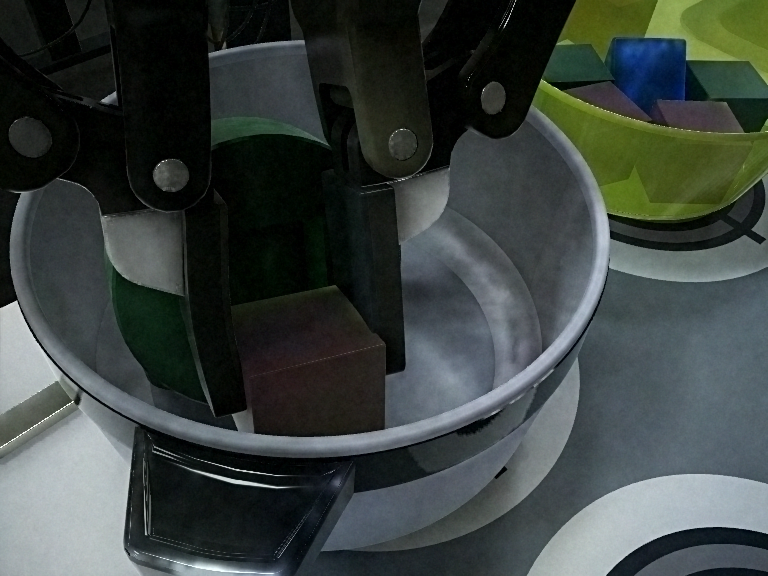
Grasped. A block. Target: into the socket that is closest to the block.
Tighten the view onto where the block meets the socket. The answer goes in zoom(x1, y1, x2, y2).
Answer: zoom(100, 150, 450, 500)
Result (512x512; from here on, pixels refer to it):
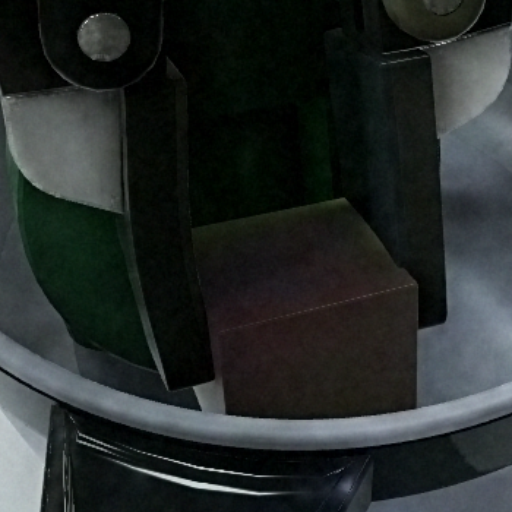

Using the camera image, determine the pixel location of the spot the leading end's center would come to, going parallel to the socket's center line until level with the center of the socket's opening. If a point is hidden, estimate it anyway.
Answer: [251, 265]

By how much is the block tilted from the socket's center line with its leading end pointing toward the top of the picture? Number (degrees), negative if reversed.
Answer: 3

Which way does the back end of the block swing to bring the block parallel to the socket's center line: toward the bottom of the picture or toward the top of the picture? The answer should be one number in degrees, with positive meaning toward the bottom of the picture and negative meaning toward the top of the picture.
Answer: -3

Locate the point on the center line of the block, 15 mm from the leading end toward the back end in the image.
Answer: [300, 346]

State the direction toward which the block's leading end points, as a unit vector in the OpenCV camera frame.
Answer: [-0.42, -0.43, 0.80]

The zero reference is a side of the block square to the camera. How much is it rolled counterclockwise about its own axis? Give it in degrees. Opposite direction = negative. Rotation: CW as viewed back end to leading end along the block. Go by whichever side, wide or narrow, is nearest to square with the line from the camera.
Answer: -21

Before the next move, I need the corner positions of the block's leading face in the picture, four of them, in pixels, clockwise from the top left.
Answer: [170, 231], [346, 196], [350, 338], [189, 380]

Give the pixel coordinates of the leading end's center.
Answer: [267, 289]

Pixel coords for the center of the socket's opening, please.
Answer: [249, 194]

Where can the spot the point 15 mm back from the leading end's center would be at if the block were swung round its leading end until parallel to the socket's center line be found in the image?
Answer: [300, 340]

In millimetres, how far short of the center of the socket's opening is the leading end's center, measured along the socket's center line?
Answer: 8.0 mm

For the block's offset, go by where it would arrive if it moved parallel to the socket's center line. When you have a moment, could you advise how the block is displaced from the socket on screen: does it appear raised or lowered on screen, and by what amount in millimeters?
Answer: Lowered, 11.7 mm

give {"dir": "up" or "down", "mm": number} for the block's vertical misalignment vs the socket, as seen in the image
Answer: {"dir": "down", "mm": 11.7}
